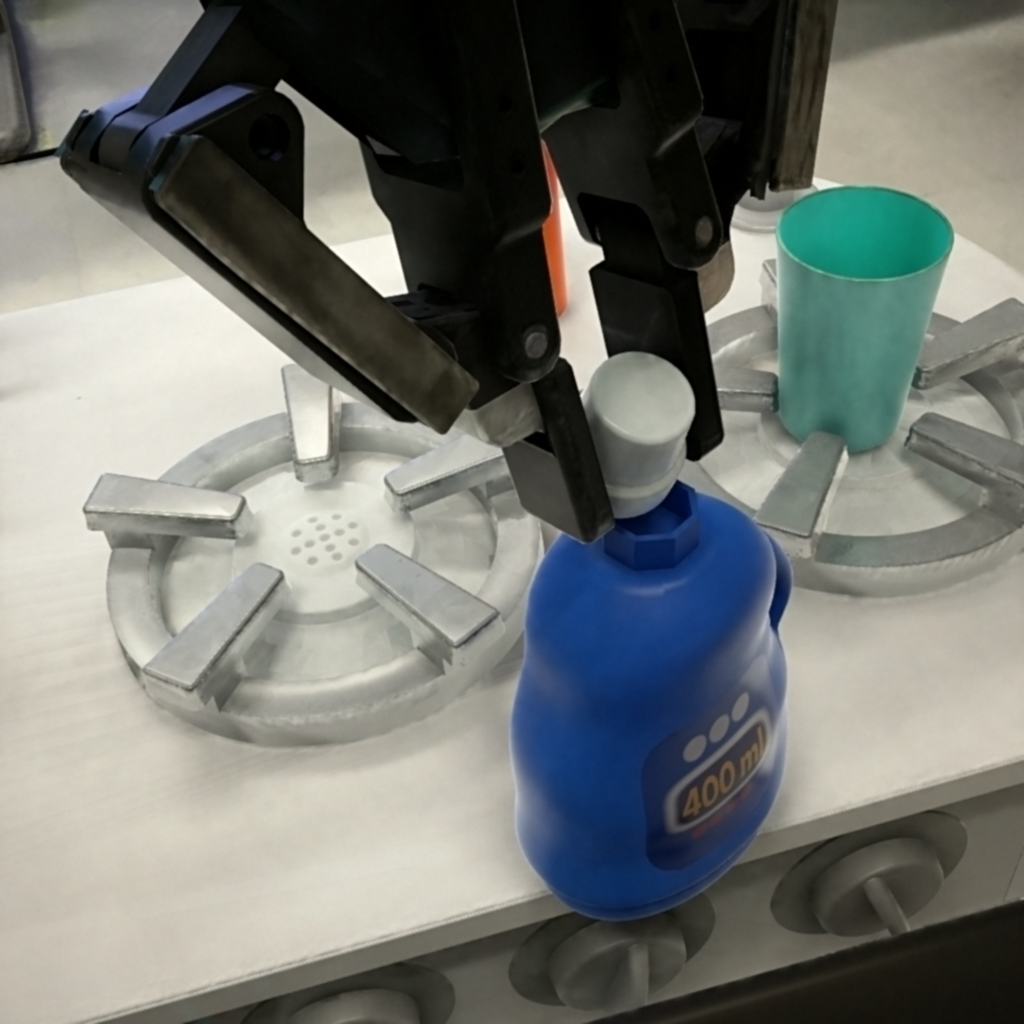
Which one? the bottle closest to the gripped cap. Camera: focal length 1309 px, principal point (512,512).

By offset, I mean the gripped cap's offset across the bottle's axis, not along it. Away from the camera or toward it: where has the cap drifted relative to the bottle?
Away from it
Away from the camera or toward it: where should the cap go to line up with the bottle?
Toward it
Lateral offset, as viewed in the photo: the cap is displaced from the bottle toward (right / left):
Left
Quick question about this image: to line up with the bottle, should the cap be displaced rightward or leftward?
It should be displaced rightward.
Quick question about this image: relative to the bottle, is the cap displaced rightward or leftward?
It's displaced leftward.
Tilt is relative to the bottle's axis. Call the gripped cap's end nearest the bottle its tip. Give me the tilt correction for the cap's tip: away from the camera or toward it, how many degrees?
Toward the camera, 17°
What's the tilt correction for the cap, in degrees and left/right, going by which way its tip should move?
16° right
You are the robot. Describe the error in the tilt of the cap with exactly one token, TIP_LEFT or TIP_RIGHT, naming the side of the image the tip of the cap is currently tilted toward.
TIP_LEFT
